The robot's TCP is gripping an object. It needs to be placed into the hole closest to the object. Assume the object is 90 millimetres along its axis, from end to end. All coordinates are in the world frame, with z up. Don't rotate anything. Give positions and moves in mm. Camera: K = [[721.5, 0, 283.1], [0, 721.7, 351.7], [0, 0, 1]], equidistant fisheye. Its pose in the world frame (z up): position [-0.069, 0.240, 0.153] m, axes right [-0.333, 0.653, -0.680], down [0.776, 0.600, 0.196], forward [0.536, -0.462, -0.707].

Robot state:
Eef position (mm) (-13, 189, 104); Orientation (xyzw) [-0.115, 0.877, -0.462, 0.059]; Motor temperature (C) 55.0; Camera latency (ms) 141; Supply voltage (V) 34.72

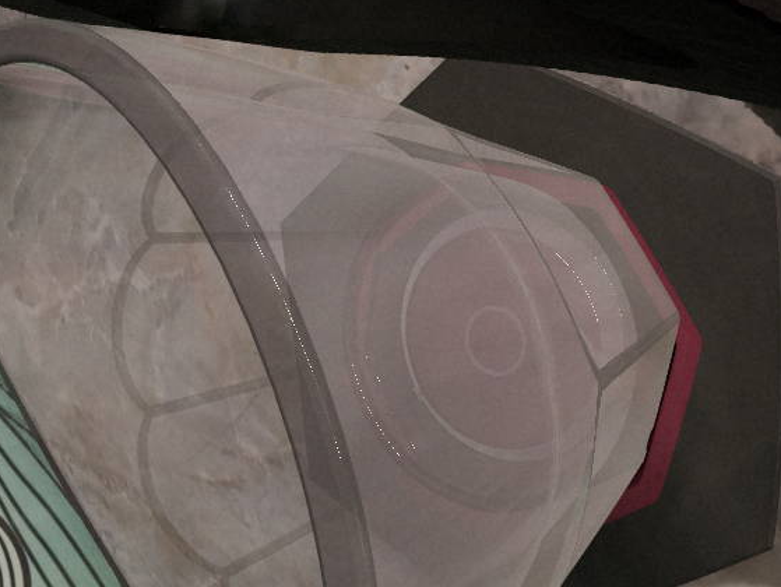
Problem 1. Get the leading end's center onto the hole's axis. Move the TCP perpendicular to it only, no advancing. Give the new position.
(-5, 189, 104)
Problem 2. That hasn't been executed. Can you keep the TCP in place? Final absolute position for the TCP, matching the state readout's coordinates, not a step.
(-13, 189, 104)
